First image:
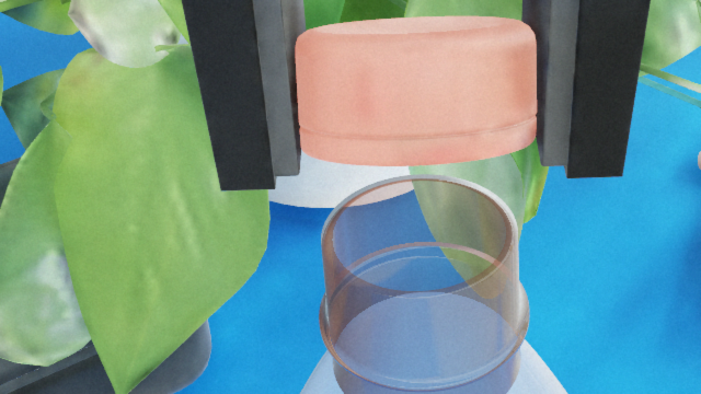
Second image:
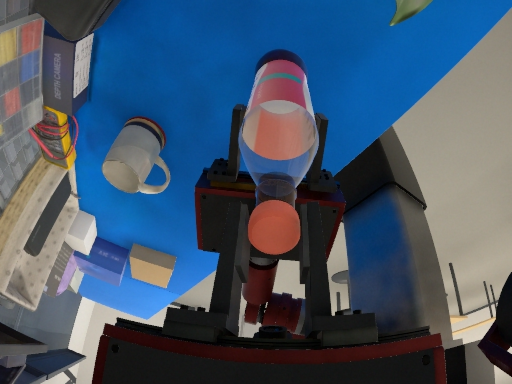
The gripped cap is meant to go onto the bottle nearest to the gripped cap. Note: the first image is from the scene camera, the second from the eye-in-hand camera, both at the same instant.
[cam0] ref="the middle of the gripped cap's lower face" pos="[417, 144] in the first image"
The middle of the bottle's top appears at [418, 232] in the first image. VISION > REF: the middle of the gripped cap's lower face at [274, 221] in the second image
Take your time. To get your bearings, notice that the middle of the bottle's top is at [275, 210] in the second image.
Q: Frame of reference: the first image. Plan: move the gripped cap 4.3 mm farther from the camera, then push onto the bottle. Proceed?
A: Not yet. That move goes the wrong way. Swing the gripped cap's back end 25.2° closer to the camera, pivoting on its leading end. Move the gripped cap 4.3 mm closer to the camera. Then slide it straight on.
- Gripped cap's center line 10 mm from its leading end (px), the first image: [414, 64]
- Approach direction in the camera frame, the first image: [0.08, 0.79, 0.61]
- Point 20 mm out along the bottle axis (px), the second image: [273, 238]
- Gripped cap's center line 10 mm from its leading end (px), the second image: [274, 230]
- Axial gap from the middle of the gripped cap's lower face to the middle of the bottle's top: 10.9 mm
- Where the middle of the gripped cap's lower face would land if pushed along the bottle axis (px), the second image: [275, 206]
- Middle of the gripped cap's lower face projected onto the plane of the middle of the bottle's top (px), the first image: [420, 211]
